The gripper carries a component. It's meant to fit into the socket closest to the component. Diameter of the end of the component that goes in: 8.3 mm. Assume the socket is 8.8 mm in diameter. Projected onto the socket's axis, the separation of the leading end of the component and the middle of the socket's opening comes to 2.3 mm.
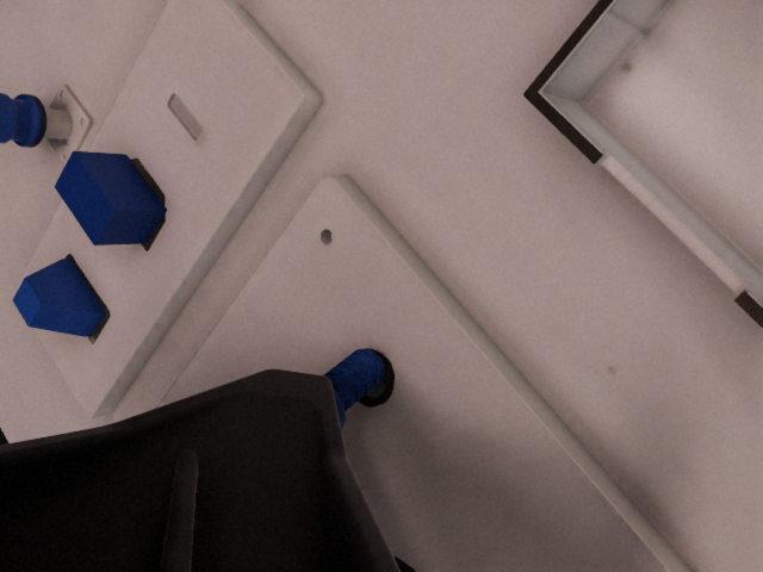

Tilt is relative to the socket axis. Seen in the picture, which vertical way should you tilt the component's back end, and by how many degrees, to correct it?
Up, 15°
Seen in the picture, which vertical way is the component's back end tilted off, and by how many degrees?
Down, 15°
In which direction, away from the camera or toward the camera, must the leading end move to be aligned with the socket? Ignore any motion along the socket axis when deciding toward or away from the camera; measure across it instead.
Away
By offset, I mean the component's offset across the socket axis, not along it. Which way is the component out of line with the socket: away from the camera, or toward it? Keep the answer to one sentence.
It is out of line toward the camera.
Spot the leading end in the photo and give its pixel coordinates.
(367, 366)
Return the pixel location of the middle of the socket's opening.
(369, 377)
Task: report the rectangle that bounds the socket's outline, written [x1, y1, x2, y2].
[353, 357, 386, 397]
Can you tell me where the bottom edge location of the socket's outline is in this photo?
(375, 397)
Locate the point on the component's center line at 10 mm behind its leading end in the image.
(343, 385)
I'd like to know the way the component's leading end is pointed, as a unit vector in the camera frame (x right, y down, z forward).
[0.47, -0.31, 0.83]
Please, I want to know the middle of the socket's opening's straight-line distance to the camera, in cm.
17.6 cm
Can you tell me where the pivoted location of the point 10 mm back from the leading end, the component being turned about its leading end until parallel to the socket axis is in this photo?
(339, 373)
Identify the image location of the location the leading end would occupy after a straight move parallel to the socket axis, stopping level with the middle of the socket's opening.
(374, 364)
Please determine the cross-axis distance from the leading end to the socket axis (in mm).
3.3 mm
